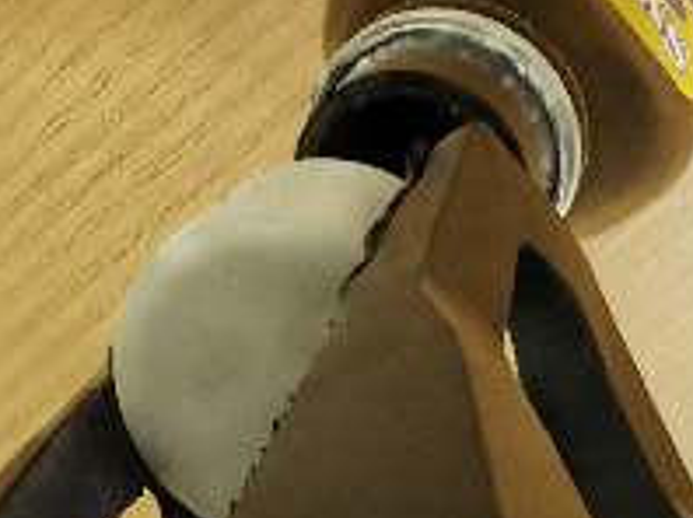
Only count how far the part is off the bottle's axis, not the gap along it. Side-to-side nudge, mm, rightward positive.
1 mm
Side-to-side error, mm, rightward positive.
-1 mm
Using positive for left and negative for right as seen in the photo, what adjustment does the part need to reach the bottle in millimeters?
-1 mm
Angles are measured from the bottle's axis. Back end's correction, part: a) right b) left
a
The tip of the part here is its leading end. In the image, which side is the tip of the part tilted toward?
Right
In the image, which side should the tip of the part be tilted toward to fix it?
Left
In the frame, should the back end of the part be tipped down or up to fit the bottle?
down
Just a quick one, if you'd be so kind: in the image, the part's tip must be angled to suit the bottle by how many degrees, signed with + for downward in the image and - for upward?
-4.4°
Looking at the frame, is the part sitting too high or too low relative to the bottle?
Too low
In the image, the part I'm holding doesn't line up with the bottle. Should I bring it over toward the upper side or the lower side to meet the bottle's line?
upper
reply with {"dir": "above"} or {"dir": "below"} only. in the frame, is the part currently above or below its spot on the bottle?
{"dir": "below"}
